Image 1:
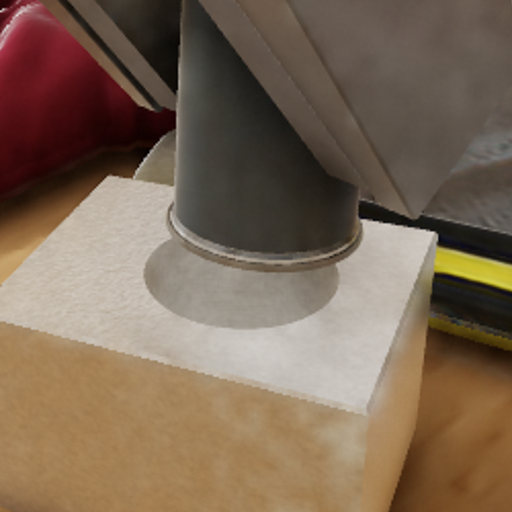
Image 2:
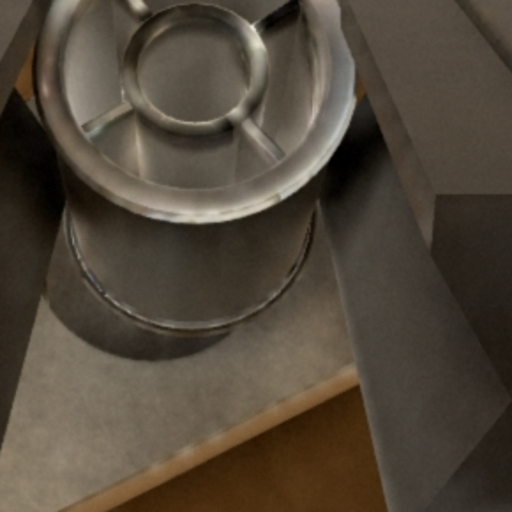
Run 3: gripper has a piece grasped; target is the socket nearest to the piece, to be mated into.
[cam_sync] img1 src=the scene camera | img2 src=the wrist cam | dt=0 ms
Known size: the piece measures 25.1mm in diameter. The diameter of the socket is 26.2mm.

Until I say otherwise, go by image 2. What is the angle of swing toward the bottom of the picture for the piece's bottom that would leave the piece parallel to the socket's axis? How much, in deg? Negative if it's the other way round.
-4
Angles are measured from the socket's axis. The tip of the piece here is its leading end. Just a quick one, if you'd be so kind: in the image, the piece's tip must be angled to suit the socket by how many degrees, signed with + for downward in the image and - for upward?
-4°
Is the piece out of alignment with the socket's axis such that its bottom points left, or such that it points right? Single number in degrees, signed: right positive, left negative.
0
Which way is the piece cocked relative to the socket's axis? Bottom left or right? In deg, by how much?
0°
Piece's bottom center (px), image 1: (262, 224)
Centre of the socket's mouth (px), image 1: (239, 272)
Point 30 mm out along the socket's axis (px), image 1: (241, 67)
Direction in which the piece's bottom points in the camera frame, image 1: [0.02, 0.91, 0.42]
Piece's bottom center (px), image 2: (190, 215)
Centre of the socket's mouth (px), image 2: (152, 239)
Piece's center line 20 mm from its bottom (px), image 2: (193, 135)
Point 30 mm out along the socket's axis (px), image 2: (147, 152)
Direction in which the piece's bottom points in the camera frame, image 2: [0.00, 0.26, 0.97]
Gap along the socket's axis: 9.2 mm
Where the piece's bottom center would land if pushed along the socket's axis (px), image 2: (188, 237)
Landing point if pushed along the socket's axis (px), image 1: (261, 283)
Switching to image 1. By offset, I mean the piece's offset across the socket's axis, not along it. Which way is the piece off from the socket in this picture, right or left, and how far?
Right, 2.9 mm
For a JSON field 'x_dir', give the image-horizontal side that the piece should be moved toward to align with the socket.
left
